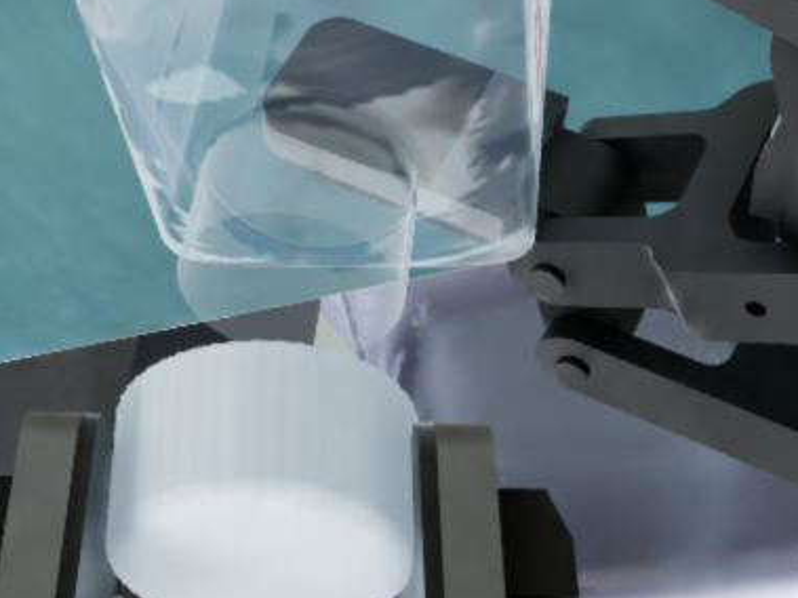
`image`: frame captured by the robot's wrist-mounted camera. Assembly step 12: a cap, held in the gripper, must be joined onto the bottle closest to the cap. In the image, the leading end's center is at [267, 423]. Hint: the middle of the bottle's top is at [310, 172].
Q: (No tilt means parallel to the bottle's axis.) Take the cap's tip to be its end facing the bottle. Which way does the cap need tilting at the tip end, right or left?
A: Right
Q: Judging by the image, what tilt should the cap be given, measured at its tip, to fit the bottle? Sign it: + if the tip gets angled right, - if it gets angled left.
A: 7°
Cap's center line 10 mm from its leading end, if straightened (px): [251, 512]
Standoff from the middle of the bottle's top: 33.8 mm
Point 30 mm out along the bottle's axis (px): [269, 393]
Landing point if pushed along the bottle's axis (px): [314, 170]
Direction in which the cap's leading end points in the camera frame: [0.02, -0.85, 0.53]
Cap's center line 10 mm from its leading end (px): [264, 514]
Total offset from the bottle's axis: 0.5 mm
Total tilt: 7°
